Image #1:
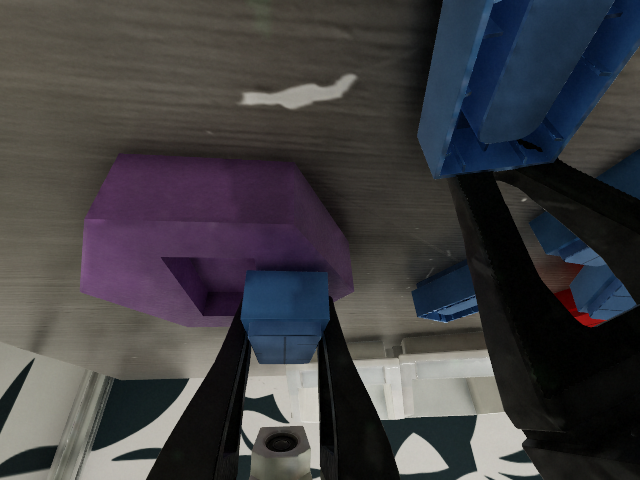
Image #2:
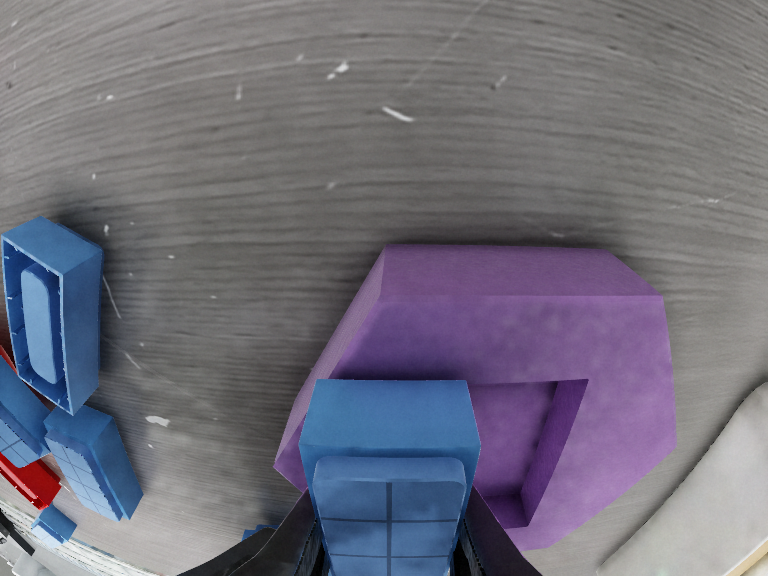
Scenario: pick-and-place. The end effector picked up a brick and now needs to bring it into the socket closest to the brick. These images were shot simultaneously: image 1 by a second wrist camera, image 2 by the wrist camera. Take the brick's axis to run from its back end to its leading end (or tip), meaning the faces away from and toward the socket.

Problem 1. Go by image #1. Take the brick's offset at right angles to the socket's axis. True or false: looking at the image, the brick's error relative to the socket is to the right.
True

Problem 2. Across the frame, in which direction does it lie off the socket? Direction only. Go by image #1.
right
